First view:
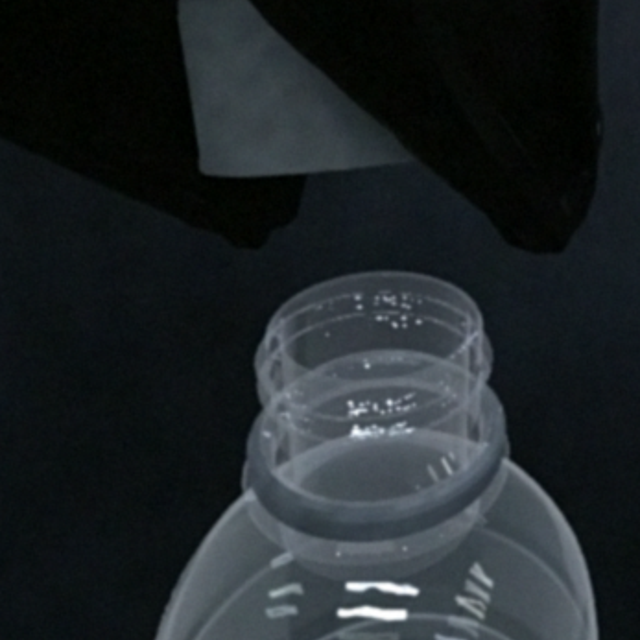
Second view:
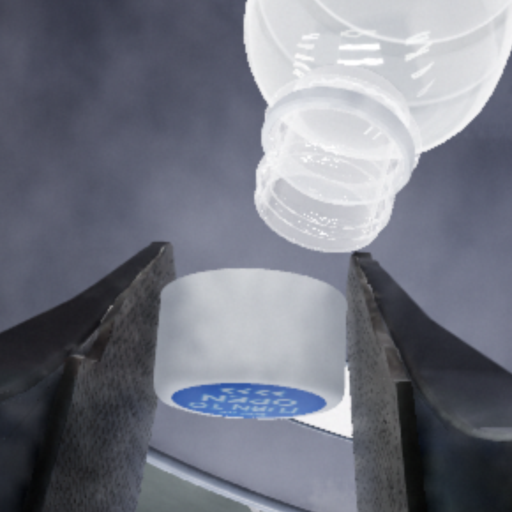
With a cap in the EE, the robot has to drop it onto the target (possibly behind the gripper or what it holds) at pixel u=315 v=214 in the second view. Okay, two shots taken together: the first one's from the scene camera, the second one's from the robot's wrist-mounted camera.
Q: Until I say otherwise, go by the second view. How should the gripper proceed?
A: Swing the cap's rear end 15° left and 9° toward the camera, pivoting on its leading end. Shift the cap 5.6 mm right and 5.8 mm away from the camera. Then guide it straight on.
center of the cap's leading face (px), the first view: [374, 149]
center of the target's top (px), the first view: [377, 321]
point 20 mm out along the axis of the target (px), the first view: [371, 168]
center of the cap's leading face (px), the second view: [253, 302]
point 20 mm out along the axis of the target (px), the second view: [288, 302]
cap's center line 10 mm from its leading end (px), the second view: [250, 361]
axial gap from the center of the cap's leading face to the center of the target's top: 25.6 mm
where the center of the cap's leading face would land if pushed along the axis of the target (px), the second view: [293, 187]
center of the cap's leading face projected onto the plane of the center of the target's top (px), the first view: [382, 361]
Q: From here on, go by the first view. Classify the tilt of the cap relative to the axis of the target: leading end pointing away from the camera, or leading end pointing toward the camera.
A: toward
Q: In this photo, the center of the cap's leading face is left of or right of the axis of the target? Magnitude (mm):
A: 0.3 mm right
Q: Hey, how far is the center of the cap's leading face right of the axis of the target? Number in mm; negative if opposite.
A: 0.3
